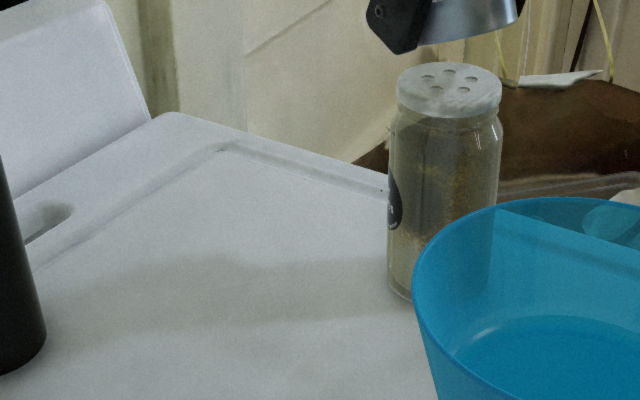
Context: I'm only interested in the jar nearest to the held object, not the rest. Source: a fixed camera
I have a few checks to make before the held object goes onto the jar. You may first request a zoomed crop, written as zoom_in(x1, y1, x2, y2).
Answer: zoom_in(340, 0, 530, 190)
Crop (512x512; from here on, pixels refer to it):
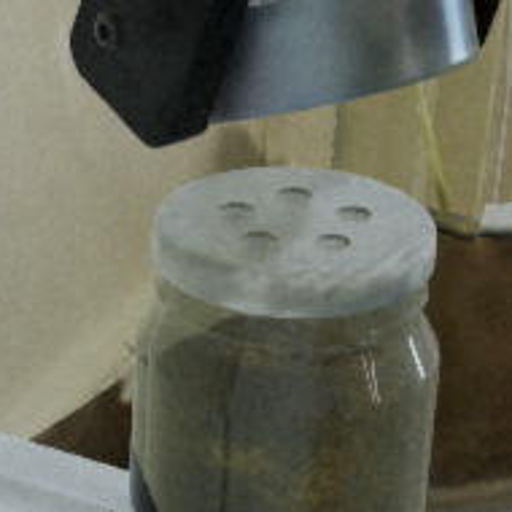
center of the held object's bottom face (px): [312, 90]
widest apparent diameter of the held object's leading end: 339 px
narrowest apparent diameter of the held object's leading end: 36 px
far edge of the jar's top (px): [298, 163]
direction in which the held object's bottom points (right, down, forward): [0.21, 0.95, 0.25]
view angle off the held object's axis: 84 degrees
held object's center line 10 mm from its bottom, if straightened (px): [316, 18]
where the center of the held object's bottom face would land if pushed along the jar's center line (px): [303, 214]
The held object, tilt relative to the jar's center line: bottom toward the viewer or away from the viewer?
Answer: toward
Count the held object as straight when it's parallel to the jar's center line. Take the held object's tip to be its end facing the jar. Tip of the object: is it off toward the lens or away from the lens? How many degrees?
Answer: Toward the lens, 15°
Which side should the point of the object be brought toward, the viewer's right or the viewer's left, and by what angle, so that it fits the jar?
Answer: The viewer's left, 14°
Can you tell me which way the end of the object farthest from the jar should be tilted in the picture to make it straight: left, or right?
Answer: Right
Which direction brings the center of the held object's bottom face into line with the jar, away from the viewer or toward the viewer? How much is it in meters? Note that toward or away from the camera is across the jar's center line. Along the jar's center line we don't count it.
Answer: 0.0019 m toward
